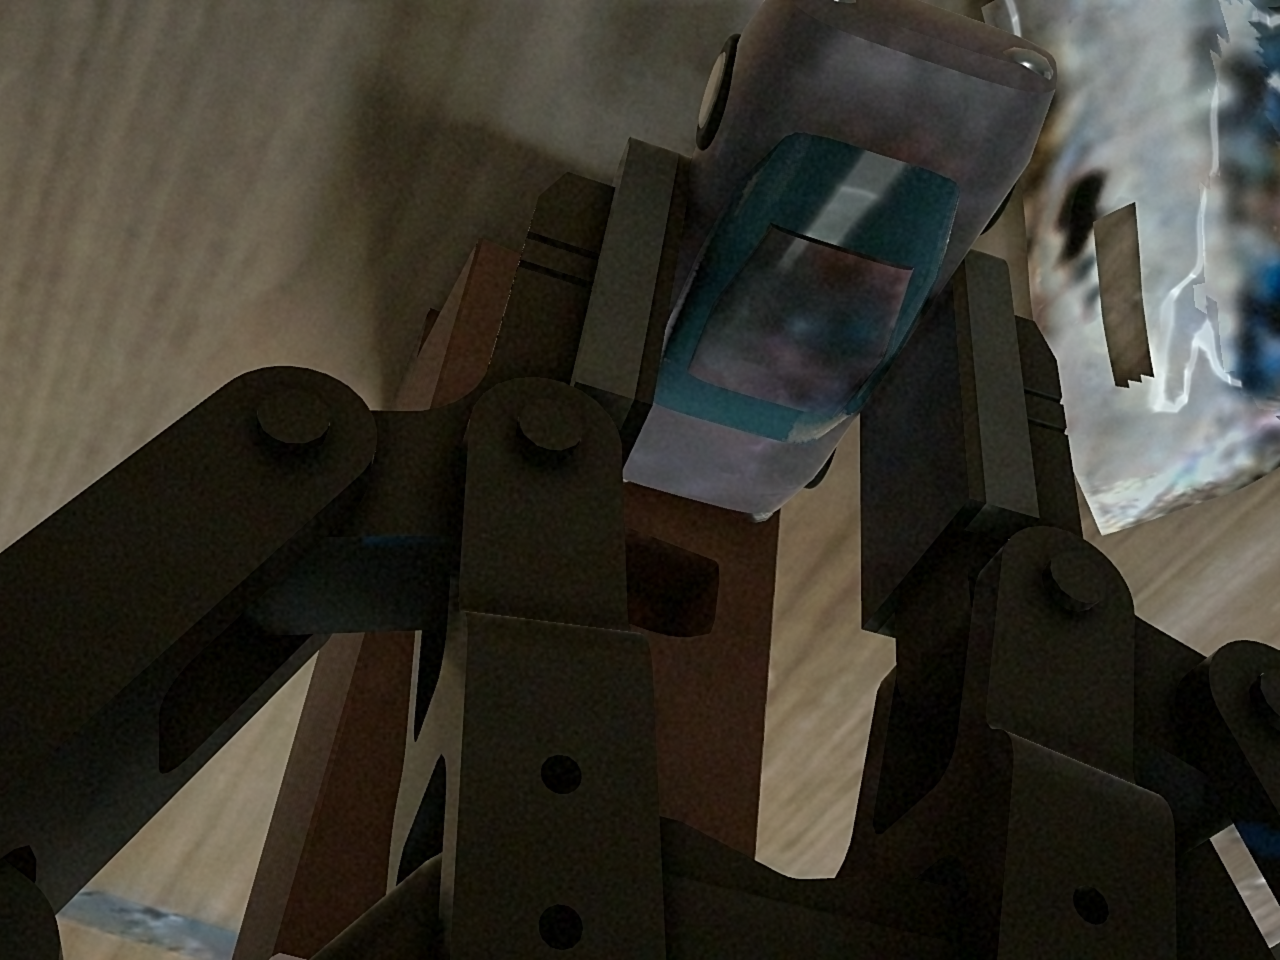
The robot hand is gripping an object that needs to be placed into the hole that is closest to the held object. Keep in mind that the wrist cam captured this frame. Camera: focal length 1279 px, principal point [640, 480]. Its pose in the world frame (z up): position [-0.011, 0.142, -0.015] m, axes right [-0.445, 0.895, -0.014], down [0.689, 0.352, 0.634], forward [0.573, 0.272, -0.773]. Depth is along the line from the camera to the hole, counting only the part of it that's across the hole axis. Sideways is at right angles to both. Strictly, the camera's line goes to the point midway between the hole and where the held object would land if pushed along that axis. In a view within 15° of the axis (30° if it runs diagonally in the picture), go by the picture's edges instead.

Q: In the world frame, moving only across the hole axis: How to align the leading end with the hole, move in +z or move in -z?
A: +z
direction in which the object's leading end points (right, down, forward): [-0.28, 0.57, 0.78]
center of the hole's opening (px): [613, 569]
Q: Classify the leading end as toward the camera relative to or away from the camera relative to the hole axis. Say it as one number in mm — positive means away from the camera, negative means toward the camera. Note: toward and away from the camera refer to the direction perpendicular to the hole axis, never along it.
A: 8.6
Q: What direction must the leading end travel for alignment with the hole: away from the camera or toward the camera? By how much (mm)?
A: toward, 8.6 mm
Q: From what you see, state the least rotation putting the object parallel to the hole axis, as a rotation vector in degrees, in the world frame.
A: [-3, 2, -9]
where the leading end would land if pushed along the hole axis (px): [641, 525]
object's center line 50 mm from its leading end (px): [828, 202]
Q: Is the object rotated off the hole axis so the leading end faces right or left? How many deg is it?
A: right, 9.1°
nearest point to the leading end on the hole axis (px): [648, 531]
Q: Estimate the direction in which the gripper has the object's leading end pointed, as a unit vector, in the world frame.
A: [0.96, 0.16, -0.24]
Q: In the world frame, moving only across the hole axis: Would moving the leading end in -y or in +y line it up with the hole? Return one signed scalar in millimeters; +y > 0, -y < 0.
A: -2.9
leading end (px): [676, 487]
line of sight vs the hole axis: 36.8°
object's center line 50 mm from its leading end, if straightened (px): [901, 241]
